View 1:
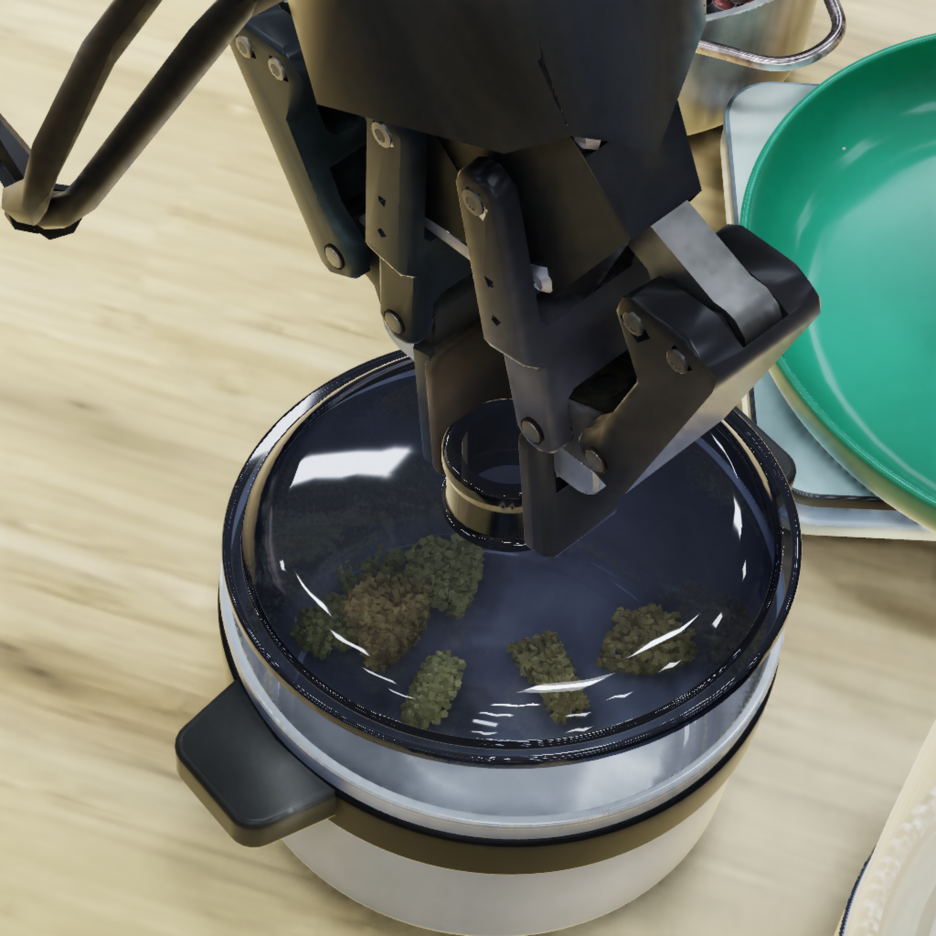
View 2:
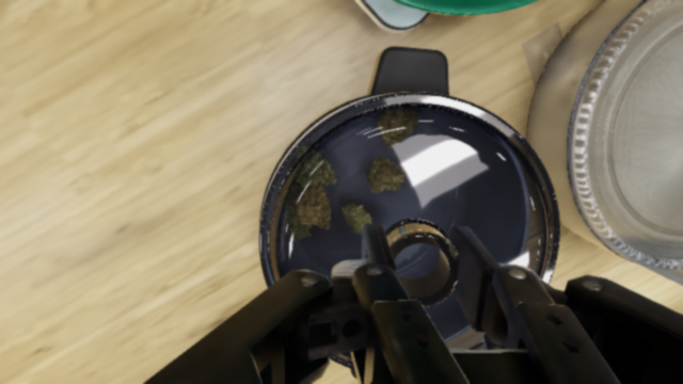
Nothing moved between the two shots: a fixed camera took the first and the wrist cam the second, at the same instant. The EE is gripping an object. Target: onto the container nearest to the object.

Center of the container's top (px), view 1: (504, 576)
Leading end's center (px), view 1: (511, 537)
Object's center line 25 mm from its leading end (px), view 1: (511, 456)
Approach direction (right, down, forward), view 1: [-0.07, 0.61, 0.79]
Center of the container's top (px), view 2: (400, 235)
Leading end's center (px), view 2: (408, 244)
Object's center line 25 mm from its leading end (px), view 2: (419, 267)
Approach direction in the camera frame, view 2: [-0.14, -0.25, 0.96]
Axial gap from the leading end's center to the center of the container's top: 13.3 mm
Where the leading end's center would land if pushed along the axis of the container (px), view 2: (400, 233)
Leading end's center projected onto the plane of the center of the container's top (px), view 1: (505, 573)
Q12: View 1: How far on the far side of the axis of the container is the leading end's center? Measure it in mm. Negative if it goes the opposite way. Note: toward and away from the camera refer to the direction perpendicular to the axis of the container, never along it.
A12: 0.8
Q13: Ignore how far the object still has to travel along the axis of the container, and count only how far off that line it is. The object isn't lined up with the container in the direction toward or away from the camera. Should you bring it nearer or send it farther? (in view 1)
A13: Nearer
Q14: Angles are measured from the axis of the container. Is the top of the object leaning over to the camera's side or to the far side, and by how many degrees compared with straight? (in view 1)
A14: To the far side, 6 degrees.
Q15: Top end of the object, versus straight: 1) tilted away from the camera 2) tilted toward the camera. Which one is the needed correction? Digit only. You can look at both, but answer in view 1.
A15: 2
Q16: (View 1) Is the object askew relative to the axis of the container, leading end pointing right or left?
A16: Right
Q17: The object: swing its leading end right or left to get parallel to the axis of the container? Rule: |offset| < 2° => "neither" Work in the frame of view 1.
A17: Left
